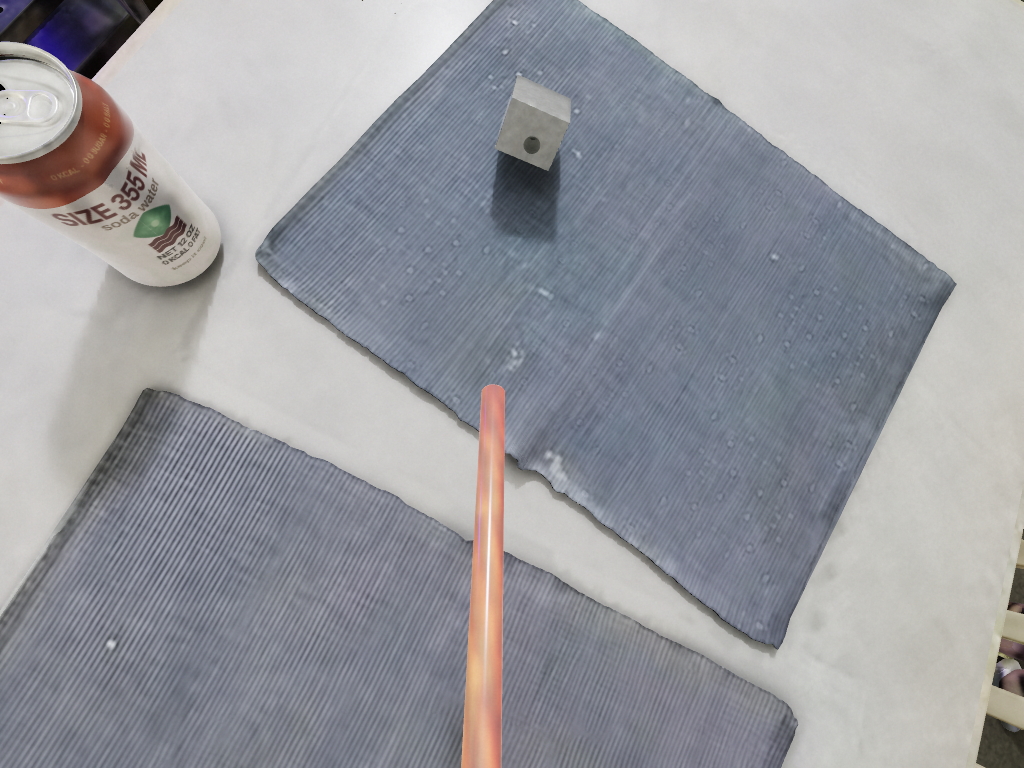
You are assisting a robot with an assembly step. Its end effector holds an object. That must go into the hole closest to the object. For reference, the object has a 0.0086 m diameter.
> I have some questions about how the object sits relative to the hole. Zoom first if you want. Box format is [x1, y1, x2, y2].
[280, 0, 770, 490]
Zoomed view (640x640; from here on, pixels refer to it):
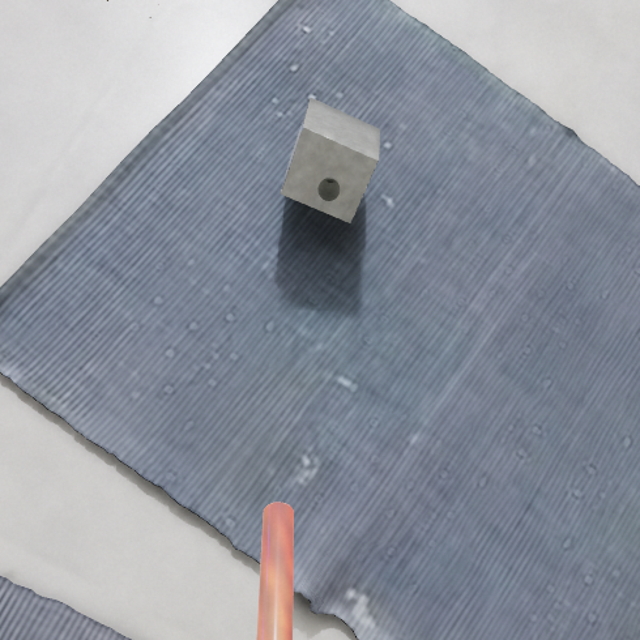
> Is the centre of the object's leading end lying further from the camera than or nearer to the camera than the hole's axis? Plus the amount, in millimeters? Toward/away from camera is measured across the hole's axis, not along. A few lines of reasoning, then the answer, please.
Leading end at (278, 511), hole at (328, 189)
Gap along the axis ≈ 213.6 mm
Pushed straight in, it lands at (328, 183)
Its miss has a component of 5.8 px nearer to the camera
Scale that way ≈ 2.05 px/mm
Offset = 5.8 / 2.05 = 2.8 mm
So: nearer, 2.8 mm
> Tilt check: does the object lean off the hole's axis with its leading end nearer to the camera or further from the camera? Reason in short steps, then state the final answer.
If it were straight, the object would be seen about 51° from end-on
It's seen about 49° from end-on
Its rear end leans 51 - 49 = 2° nearer to the camera, so its leading end points further from the camera
So: further
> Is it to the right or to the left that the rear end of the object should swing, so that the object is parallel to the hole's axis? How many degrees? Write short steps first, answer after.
Leading end at (278, 511)
30 mm back along its center line: (275, 603)
If it were straight, that would be at (264, 604)
The difference has a component of 11.0 px to the right
At about 4.03 px/mm, that's 11.0 / 4.03 = 2.7 mm
Its rear end leans asin(2.7 / 30) = 5° that way, so its leading end points to the left
So: left, 5°
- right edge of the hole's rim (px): (339, 191)
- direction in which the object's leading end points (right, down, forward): [0.00, -0.75, 0.67]
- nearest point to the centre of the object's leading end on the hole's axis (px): (279, 517)
